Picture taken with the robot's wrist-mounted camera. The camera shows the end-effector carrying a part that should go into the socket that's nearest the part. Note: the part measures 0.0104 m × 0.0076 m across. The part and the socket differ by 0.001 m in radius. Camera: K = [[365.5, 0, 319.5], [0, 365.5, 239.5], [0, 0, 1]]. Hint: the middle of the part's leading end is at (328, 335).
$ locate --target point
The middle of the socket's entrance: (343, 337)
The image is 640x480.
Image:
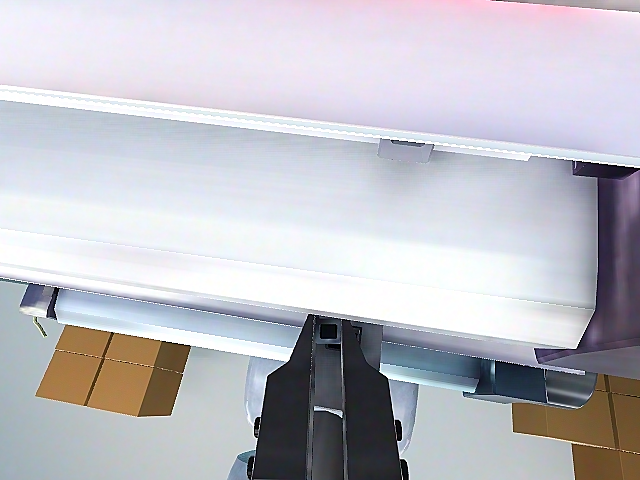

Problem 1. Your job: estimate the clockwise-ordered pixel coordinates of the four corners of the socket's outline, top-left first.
(330, 323), (359, 328), (357, 352), (327, 347)
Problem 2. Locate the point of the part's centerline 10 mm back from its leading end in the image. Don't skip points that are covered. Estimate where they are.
(328, 322)
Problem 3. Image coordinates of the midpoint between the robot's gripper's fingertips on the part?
(328, 304)
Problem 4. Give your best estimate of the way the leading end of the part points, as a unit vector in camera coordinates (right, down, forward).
[0.03, 0.68, 0.74]
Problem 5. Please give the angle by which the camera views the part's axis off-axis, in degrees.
28
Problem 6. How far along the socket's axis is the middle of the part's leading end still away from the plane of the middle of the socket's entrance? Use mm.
Unclear when looking along the axis: about 0 to 16 mm. A side view would settle it.
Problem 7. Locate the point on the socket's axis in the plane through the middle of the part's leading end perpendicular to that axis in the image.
(344, 333)
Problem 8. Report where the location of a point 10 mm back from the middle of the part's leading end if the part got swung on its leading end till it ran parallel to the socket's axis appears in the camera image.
(328, 330)
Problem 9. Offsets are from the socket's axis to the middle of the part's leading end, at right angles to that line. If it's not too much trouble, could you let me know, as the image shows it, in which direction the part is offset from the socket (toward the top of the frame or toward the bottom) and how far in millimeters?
Toward the bottom of the frame, 1 mm
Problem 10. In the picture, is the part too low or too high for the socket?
It's too low in the picture.
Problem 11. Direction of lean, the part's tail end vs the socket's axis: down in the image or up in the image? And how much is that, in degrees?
18 degrees up
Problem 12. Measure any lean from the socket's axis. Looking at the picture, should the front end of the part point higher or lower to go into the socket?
higher
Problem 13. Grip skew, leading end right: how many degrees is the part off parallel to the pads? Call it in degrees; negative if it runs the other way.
0
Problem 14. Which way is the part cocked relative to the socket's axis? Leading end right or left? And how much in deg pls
1 degree right
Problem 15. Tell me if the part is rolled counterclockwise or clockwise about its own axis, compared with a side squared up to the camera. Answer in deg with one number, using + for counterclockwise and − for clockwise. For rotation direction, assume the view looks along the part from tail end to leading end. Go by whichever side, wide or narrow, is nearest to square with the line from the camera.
-1
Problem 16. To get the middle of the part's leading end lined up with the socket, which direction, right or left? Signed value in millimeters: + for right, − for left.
6
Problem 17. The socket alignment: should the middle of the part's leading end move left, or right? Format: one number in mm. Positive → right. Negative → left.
6
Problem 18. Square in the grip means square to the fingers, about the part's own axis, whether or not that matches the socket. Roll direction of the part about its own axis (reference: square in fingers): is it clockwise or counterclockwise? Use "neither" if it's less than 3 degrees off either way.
neither
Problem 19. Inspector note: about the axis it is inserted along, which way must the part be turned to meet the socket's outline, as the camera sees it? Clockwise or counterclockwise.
clockwise
